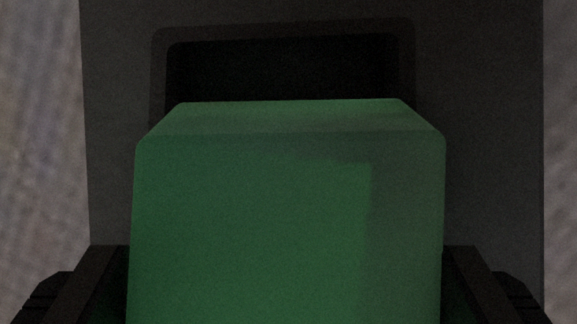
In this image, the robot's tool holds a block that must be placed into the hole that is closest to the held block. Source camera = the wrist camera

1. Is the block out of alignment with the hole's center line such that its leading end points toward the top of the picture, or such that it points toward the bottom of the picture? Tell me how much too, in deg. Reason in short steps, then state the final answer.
Leading end at (281, 209)
50 mm back along its center line: (282, 283)
If it were straight, that would be at (285, 270)
The difference has a component of 13.0 px toward the bottom of the picture
At about 5.65 px/mm, that's 13.0 / 5.65 = 2.3 mm
Its rear end leans asin(2.3 / 50) = 3° that way, so its leading end points toward the top of the picture
Answer: up, 3 degrees
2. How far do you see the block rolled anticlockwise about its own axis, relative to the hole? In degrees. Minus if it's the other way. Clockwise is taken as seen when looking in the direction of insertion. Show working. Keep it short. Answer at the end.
Across its leading end, its midline runs from (159, 209) to (402, 208)
Matched to the hole, that would run from (159, 212) to (402, 205)
So it's rolled about 2° clockwise
Answer: -2
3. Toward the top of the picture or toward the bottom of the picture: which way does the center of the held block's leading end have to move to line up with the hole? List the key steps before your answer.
Leading end at (281, 209), hole at (278, 149)
Gap along the axis ≈ 3.1 mm
Pushed straight in, it lands at (281, 206)
Its miss has a component of 57.2 px toward the bottom of the picture
Scale that way ≈ 4.18 px/mm
Offset = 57.2 / 4.18 = 13.7 mm
Answer: up
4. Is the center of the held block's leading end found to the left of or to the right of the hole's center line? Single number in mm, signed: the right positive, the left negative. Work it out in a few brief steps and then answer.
Leading end at (281, 209), hole at (278, 149)
Gap along the axis ≈ 3.1 mm
Pushed straight in, it lands at (281, 206)
Its miss has a component of 2.7 px to the right
Scale that way ≈ 4.23 px/mm
Offset = 2.7 / 4.23 = 0.6 mm
Answer: 0.6
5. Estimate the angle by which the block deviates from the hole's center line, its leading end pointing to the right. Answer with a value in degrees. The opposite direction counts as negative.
0
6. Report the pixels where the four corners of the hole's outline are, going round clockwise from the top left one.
(152, 39), (398, 32), (402, 256), (161, 264)
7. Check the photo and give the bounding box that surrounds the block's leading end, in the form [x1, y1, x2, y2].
[158, 98, 404, 318]
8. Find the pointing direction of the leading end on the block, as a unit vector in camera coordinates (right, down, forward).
[-0.02, -0.12, 0.99]
